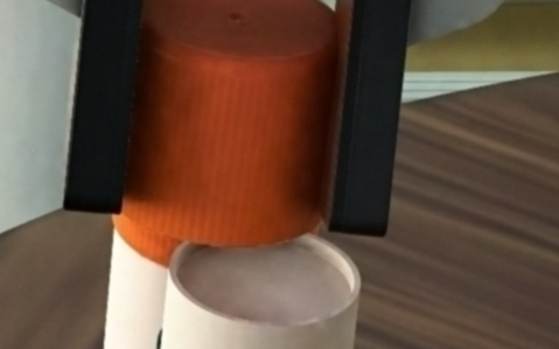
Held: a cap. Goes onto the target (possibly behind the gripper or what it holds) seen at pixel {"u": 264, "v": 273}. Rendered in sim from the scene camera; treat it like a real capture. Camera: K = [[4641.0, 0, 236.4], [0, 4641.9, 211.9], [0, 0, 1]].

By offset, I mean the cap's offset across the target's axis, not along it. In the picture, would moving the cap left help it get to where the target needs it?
No
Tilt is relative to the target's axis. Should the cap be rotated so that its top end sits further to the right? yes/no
no
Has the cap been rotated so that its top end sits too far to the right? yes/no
yes
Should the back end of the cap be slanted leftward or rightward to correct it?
It should be slanted leftward.
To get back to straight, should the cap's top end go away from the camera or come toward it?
Toward
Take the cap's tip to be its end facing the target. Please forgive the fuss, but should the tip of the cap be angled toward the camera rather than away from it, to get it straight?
No
